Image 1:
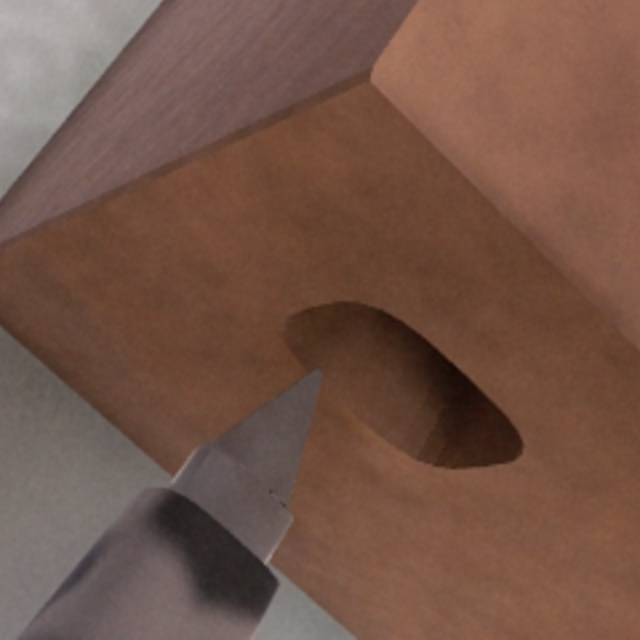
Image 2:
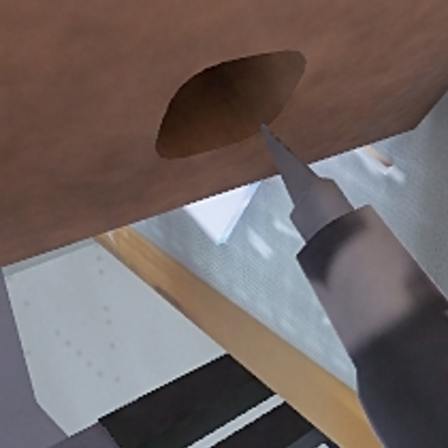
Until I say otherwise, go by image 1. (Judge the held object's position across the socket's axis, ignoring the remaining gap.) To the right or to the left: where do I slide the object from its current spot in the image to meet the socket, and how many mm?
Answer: To the right, 5.9 mm
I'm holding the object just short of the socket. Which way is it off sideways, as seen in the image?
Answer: Left.
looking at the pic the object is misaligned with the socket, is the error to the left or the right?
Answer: to the left
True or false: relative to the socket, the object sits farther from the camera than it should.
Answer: True
